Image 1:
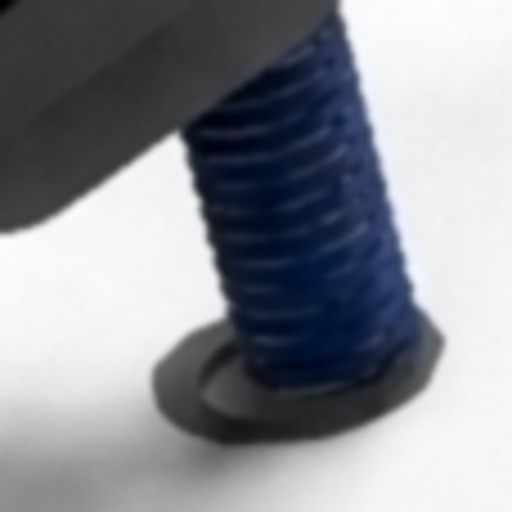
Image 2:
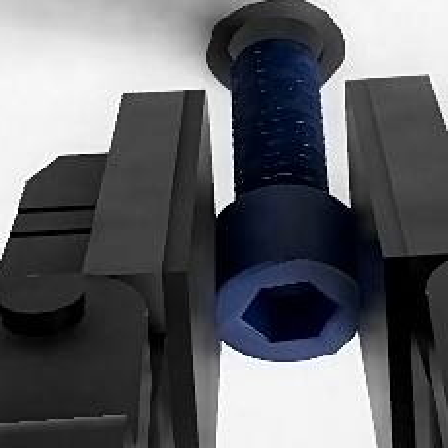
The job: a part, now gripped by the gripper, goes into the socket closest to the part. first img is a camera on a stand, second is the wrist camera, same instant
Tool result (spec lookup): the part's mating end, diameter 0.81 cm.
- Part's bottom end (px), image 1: (333, 353)
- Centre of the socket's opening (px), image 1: (297, 366)
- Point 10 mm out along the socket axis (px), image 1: (255, 169)
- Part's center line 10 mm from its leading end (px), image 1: (282, 156)
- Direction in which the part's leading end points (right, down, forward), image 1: [0.26, 0.85, 0.46]
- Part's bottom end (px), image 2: (274, 67)
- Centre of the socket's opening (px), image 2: (276, 51)
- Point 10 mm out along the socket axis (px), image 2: (280, 132)
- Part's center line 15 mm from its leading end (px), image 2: (281, 188)
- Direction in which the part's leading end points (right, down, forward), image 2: [-0.04, -0.57, 0.82]
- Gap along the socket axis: 0 mm
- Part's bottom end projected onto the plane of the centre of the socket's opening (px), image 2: (274, 64)
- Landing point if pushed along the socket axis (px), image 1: (335, 362)
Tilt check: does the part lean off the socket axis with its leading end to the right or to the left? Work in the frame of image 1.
Right
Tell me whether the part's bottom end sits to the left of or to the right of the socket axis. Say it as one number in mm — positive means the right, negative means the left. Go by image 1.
+2
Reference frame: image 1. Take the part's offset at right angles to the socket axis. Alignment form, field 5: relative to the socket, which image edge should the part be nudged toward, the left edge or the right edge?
Left edge
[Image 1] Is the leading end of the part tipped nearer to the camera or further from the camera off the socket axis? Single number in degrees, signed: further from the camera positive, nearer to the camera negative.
-0.7
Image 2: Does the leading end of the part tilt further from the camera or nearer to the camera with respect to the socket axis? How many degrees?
2.3° further
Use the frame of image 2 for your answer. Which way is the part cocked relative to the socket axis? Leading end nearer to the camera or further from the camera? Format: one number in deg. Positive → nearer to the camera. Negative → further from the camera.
-2.3
